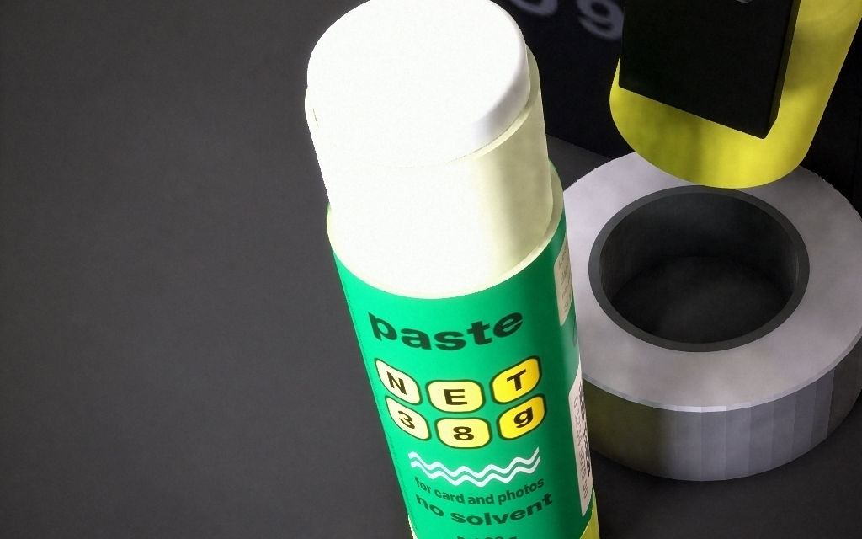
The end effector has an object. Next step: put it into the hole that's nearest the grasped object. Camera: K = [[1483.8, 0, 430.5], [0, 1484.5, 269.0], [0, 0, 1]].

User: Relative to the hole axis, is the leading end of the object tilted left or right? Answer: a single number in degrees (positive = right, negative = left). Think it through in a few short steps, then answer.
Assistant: Leading end at (710, 114)
10 mm back along its center line: (726, 64)
If it were straight, that would be at (710, 65)
The difference has a component of 16.2 px right
At about 7.0 px/mm, that's 16.2 / 7.0 = 2.3 mm
Its tail end leans asin(2.3 / 10) = 13° that way, so its leading end points left
Final answer: -13

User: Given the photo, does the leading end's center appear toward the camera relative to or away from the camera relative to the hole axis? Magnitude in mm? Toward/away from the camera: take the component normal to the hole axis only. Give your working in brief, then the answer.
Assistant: Leading end at (710, 114), hole at (697, 264)
Gap along the axis ≈ 37.9 mm
Pushed straight in, it lands at (709, 275)
Its miss has a component of 10.2 px toward the camera
Scale that way ≈ 4.5 px/mm
Offset = 10.2 / 4.5 = 2.3 mm
Final answer: toward, 2.3 mm

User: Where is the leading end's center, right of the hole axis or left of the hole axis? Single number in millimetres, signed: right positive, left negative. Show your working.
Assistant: Leading end at (710, 114), hole at (697, 264)
Gap along the axis ≈ 37.9 mm
Pushed straight in, it lands at (709, 275)
Its miss has a component of 11.7 px right
Scale that way ≈ 5.96 px/mm
Offset = 11.7 / 5.96 = 2.0 mm
Final answer: 2.0

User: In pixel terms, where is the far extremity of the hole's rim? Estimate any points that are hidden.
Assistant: (697, 192)

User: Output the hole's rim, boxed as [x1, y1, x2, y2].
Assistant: [598, 192, 798, 343]

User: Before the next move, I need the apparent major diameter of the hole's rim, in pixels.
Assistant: 200 px

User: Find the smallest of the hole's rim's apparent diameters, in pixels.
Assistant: 150 px

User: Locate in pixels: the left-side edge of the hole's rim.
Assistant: (598, 264)

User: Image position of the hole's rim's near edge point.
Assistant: (697, 343)

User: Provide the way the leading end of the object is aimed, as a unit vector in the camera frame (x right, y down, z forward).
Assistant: [-0.10, 0.64, 0.76]
